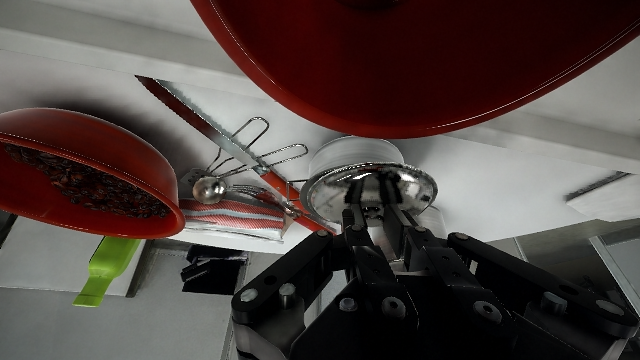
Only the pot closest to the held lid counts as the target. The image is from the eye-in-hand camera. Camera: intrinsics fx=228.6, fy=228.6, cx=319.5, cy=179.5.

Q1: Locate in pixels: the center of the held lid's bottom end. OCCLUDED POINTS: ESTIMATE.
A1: [369, 199]
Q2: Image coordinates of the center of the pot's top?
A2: [357, 201]
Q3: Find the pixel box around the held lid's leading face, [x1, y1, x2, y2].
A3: [307, 160, 437, 223]
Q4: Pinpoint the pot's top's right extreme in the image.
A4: [418, 198]
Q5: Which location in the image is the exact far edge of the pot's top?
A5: [360, 225]
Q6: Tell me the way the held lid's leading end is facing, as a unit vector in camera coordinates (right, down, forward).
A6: [0.03, -0.83, 0.56]
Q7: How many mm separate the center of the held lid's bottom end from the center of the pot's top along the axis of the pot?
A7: 9.2 mm
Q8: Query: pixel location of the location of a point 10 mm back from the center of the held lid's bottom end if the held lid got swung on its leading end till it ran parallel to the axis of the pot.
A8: [370, 211]
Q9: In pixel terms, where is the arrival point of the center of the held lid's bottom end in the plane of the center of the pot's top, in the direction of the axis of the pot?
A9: [368, 189]
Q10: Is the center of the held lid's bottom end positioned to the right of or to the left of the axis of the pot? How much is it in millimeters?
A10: 9.8 mm right
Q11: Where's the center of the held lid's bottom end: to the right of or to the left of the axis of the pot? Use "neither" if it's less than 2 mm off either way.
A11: Right
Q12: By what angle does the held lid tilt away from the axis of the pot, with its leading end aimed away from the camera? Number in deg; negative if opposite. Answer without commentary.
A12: -1
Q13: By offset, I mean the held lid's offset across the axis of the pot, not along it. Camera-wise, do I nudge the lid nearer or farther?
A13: farther
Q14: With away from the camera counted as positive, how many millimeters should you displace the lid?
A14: 19.2 mm
